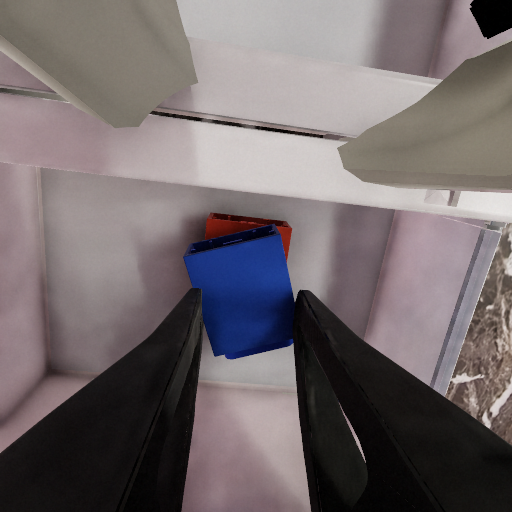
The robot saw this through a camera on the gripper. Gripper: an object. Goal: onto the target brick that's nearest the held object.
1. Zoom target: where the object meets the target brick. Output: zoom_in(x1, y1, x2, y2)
zoom_in(110, 160, 350, 400)
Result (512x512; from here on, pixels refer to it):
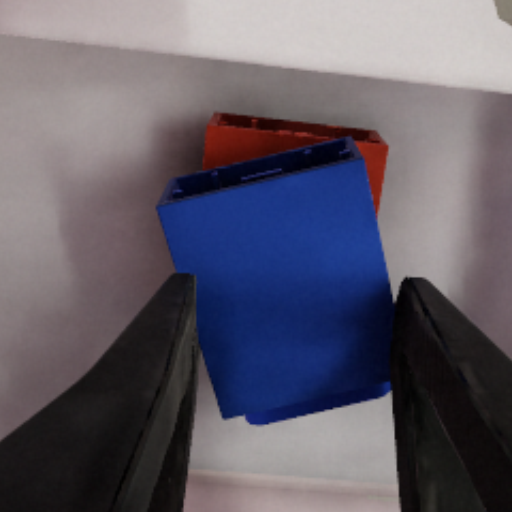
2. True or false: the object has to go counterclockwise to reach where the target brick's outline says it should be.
False.
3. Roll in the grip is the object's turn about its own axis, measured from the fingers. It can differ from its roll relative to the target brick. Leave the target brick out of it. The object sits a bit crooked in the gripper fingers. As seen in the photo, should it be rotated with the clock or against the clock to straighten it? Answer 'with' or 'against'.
with
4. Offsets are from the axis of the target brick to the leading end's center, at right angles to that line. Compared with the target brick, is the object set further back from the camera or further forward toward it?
Further back
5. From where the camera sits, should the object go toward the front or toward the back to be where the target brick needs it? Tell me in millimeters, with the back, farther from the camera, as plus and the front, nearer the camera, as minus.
-2.8 mm
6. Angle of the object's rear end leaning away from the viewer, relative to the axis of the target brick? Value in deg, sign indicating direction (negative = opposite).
2
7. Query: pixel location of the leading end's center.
(286, 258)
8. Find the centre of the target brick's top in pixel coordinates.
(286, 240)
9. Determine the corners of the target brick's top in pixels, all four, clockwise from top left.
(205, 123), (391, 144), (358, 345), (187, 329)
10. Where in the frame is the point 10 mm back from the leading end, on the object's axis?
(288, 281)
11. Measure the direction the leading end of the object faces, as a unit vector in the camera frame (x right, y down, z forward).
[-0.06, -0.30, 0.95]
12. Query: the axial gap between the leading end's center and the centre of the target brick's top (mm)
1.7 mm
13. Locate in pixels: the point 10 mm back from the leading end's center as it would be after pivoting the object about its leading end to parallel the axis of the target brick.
(287, 279)
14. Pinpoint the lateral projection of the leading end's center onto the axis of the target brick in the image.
(286, 243)
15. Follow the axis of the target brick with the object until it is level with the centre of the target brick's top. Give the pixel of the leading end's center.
(286, 255)
